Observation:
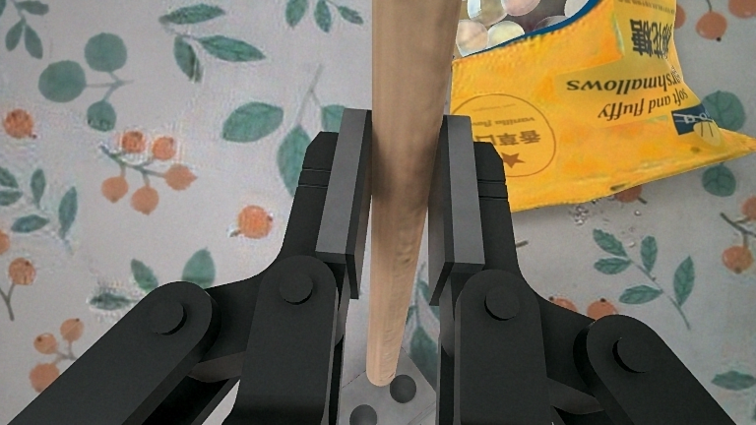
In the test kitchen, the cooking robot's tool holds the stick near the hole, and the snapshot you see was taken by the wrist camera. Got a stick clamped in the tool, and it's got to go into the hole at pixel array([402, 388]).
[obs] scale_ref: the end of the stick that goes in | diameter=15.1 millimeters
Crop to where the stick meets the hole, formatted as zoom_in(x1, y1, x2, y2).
zoom_in(340, 325, 440, 425)
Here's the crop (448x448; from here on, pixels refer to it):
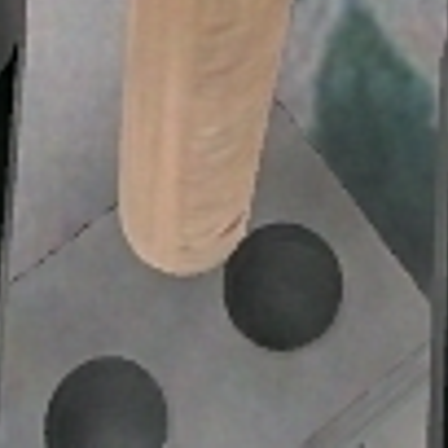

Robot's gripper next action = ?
Swing the stick's tail end 6.7° left and 3.9° down in the image, pivoting on its leading end. Move the stick 10.1 mm right and 1.4 mm down in the image. Then guide it straight in.
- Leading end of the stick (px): (184, 209)
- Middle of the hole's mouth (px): (282, 285)
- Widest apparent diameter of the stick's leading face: 132 px
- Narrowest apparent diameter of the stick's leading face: 128 px
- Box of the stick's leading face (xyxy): [120, 145, 248, 277]
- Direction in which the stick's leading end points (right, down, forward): [-0.03, 0.65, 0.76]
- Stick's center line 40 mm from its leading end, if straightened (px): (149, 98)
